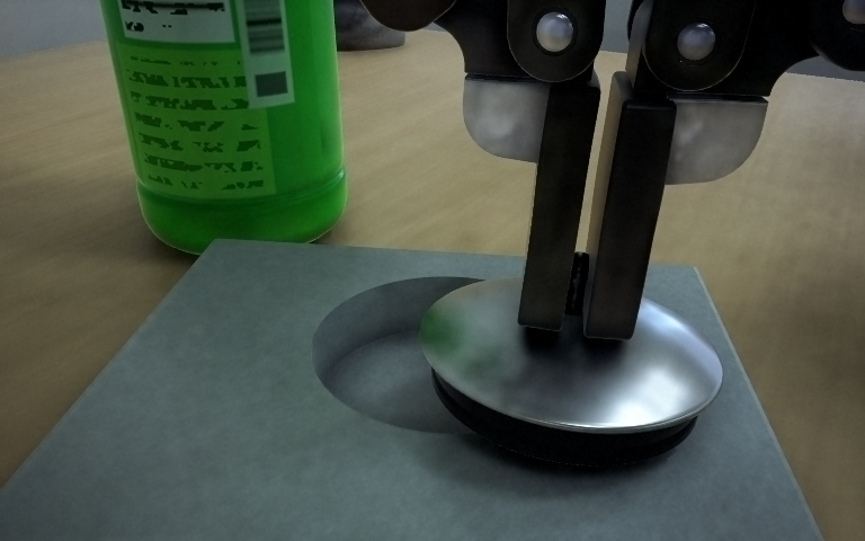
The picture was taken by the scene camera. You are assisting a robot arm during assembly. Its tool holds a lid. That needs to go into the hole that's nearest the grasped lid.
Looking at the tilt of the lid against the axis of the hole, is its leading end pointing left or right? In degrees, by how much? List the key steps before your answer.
Leading end at [561, 381]
20 mm back along its center line: [577, 278]
If it were straight, that would be at [573, 281]
The difference has a component of 4.6 px right
At about 6.2 px/mm, that's 4.6 / 6.2 = 0.7 mm
Its upper end leans asin(0.7 / 20) = 2° that way, so its leading end points left
=> Left, 2 degrees

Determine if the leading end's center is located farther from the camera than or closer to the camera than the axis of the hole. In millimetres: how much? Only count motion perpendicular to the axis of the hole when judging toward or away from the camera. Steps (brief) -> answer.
Leading end at [561, 381], hole at [449, 342]
Gap along the axis ≈ 3.0 mm
Pushed straight in, it lands at [559, 395]
Its miss has a component of 43.5 px closer to the camera
Scale that way ≈ 3.11 px/mm
Offset = 43.5 / 3.11 = 14.0 mm
=> Closer, 14.0 mm

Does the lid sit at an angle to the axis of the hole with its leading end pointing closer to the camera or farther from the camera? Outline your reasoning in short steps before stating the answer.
Leading end at [561, 381]
20 mm back along its center line: [577, 278]
If it were straight, that would be at [573, 281]
The difference has a component of 4.3 px farther from the camera
At about 2.92 px/mm, that's 4.3 / 2.92 = 1.5 mm
Its upper end leans asin(1.5 / 20) = 4° that way, so its leading end points closer to the camera
=> Closer

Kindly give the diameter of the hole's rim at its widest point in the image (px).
279 px

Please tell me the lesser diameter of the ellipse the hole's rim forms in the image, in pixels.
156 px

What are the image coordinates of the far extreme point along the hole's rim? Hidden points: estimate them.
[462, 277]

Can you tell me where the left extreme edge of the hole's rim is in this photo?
[315, 331]

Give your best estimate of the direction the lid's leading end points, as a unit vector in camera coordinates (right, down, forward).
[-0.06, 0.91, 0.41]
